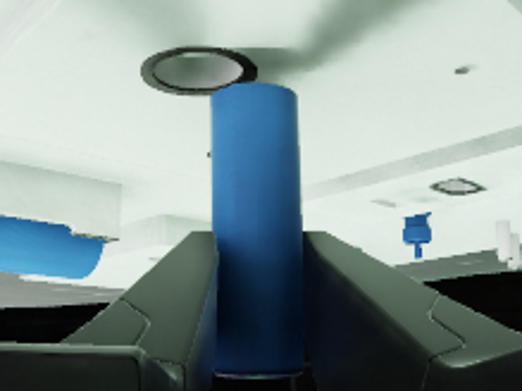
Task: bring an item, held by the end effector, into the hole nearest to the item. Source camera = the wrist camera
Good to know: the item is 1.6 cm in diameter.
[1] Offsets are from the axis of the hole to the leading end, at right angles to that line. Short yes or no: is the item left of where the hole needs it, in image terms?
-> No
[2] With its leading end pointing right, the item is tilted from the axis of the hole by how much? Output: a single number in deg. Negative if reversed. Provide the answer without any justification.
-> 0
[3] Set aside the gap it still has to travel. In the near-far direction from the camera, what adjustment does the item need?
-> Move it farther from the camera.
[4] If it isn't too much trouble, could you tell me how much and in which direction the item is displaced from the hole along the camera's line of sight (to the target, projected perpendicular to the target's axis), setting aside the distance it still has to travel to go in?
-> 2.7 mm toward the camera
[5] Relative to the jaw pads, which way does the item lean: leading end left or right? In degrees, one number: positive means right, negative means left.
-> 0
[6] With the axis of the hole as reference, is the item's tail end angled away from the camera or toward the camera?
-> Away
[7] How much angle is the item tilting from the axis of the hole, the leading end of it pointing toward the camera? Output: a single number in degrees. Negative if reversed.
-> 5
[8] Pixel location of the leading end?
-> (253, 96)
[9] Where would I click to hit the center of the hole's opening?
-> (197, 73)
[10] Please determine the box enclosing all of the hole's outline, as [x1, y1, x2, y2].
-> [152, 52, 242, 91]
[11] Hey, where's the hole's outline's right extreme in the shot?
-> (243, 72)
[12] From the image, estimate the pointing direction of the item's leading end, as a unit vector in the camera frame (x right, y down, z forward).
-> [0.00, -0.99, 0.15]
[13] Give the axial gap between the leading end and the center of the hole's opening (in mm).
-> 6.1 mm
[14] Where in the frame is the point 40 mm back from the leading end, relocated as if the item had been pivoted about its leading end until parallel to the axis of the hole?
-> (260, 319)
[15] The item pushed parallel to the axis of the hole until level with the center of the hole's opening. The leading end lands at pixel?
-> (252, 65)
